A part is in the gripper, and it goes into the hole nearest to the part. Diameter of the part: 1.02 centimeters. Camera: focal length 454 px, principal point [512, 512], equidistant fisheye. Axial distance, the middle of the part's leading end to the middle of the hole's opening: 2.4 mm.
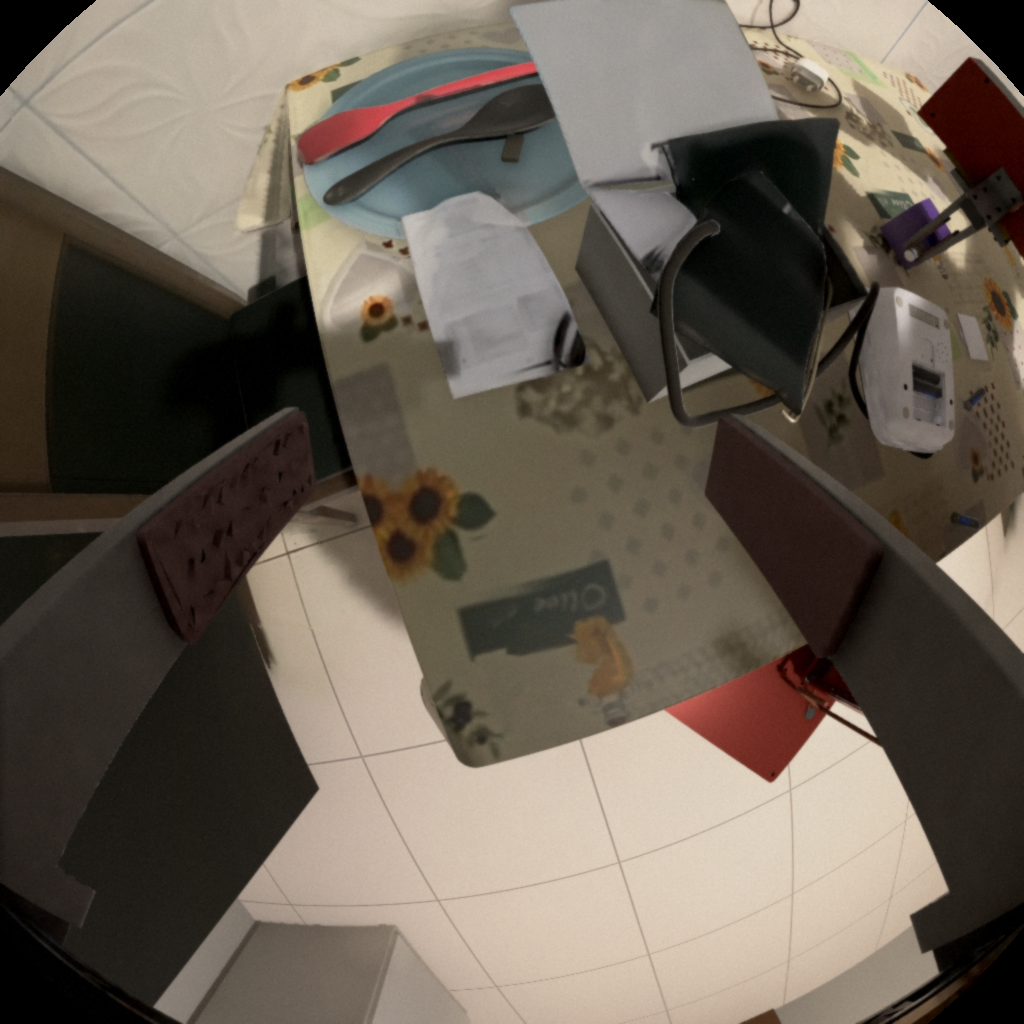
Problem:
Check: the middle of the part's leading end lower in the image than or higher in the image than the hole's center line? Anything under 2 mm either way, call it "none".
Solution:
lower
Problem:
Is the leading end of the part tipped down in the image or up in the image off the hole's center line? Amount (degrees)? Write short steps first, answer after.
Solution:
Leading end at [925, 243]
30 mm back along its center line: [914, 251]
If it were straight, that would be at [914, 250]
The difference has a component of 0.8 px down in the image
At about 0.84 px/mm, that's 0.8 / 0.84 = 1.0 mm
Its tail end leans asin(1.0 / 30) = 2° that way, so its leading end points up in the image
Answer: up, 2 deg
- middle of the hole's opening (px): [930, 242]
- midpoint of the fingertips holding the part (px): [913, 252]
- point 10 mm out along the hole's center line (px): [927, 244]
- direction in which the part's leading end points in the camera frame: [0.82, -0.57, -0.02]
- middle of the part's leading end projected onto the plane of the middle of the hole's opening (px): [926, 242]
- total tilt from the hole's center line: 2 deg
